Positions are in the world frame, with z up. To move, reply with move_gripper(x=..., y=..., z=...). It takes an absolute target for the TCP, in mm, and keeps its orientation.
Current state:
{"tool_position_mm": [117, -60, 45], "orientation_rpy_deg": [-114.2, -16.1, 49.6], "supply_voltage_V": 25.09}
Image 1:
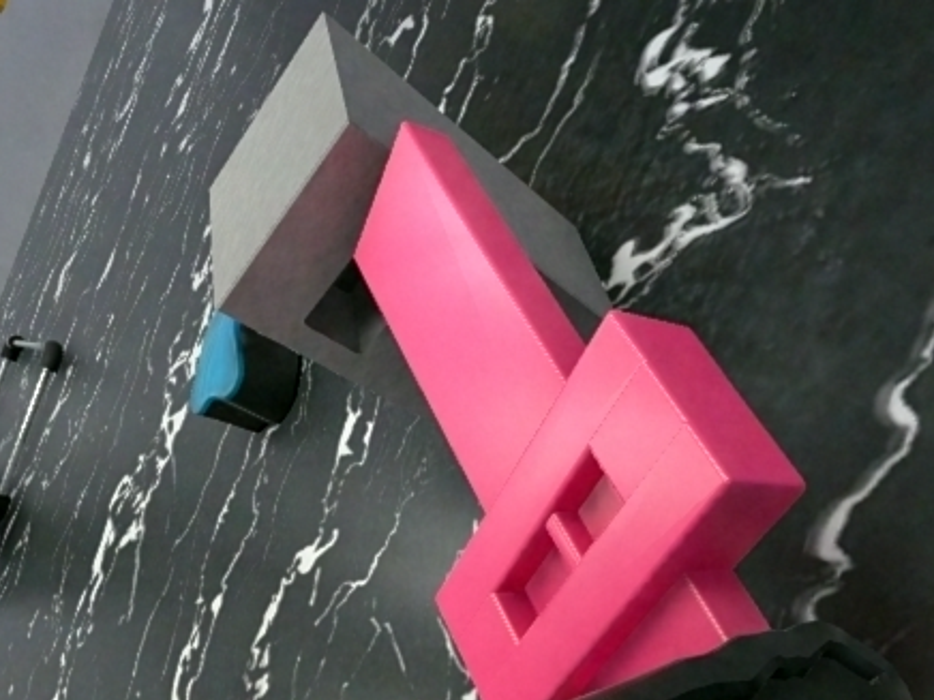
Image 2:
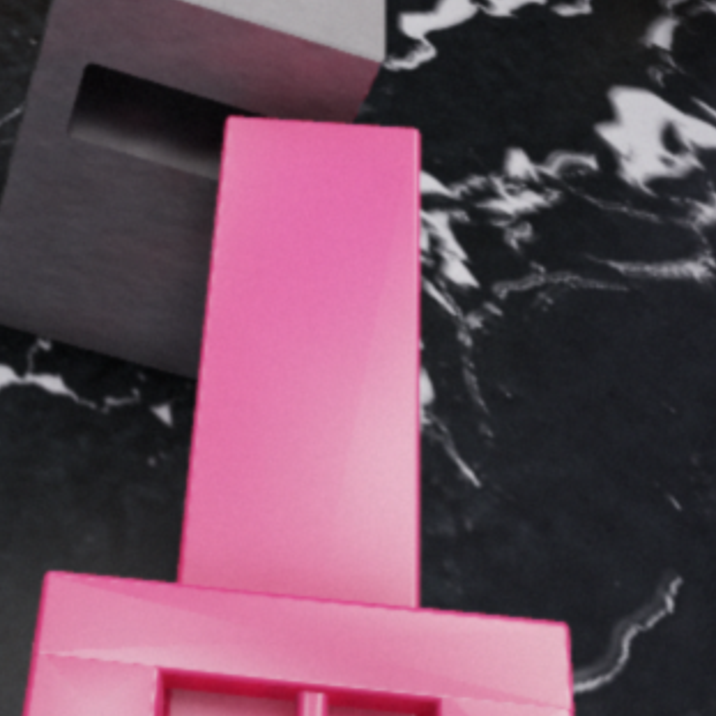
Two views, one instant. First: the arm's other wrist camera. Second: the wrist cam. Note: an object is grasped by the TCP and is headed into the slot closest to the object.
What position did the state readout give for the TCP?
[117, -60, 45]
